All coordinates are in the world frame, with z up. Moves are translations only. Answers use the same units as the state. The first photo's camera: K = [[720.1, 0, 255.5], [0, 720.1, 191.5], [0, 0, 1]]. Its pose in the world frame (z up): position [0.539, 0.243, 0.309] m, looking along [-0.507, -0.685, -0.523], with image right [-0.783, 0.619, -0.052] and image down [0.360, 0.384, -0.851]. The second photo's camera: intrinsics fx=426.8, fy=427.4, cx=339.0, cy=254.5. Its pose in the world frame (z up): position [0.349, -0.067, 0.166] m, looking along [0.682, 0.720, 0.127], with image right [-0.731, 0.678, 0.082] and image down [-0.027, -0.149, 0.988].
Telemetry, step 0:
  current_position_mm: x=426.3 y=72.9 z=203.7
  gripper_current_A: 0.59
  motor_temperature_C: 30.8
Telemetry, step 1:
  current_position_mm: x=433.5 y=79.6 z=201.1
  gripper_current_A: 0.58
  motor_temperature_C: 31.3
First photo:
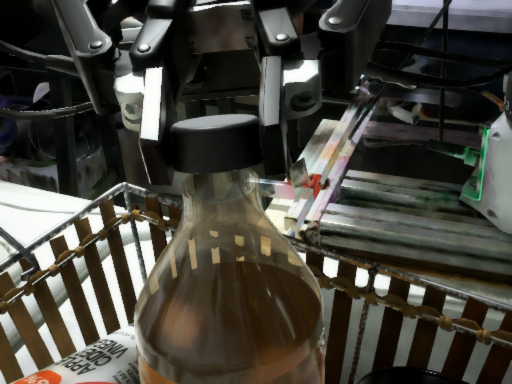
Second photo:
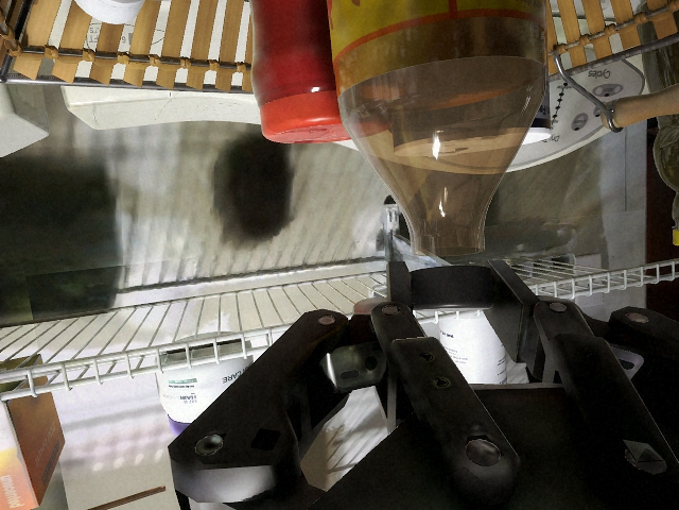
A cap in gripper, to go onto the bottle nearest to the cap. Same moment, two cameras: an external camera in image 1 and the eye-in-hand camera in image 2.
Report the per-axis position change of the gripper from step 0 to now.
x=7.2 y=6.7 z=-2.6
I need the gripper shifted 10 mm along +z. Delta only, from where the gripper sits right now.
x=0.0 y=0.0 z=10.0
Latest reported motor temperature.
31.3 C
